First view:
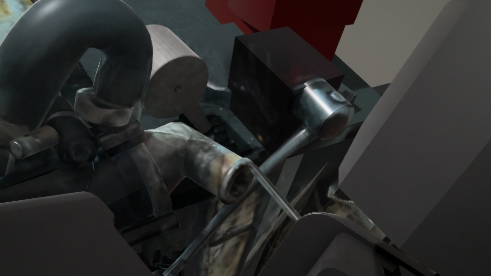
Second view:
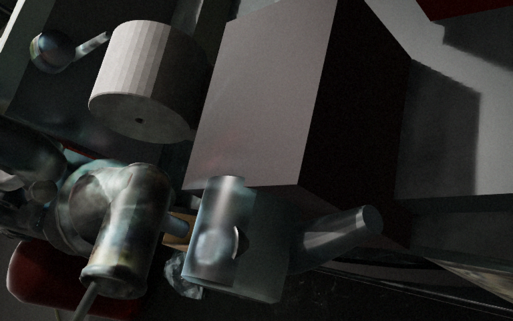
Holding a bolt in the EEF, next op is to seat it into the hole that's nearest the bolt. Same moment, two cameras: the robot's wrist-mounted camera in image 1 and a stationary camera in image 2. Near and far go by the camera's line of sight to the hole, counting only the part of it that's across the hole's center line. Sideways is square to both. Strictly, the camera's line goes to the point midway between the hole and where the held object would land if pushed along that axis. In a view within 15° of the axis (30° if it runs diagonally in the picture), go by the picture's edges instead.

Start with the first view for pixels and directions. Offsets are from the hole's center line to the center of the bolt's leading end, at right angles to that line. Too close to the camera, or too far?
Too far.
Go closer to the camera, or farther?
Closer.
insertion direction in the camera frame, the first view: [-0.62, -0.63, 0.47]
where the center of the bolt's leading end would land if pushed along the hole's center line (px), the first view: (179, 90)
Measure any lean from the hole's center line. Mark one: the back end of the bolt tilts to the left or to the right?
left
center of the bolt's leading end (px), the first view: (252, 167)
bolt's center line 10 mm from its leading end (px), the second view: (83, 308)
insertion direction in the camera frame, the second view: [0.16, -0.91, 0.39]
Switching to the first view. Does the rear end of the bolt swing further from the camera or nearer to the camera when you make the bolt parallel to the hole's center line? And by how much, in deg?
14° further
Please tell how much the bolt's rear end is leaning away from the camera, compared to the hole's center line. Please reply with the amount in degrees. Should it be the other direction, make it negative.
-14
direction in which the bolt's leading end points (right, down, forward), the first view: [-0.50, -0.54, 0.67]
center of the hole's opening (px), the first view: (177, 88)
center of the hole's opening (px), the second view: (140, 121)
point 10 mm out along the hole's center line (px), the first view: (186, 98)
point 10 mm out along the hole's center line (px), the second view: (134, 140)
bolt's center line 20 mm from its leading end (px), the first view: (273, 191)
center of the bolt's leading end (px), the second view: (97, 283)
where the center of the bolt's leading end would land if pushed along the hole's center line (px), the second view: (144, 121)
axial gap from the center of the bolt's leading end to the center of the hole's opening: 71.7 mm
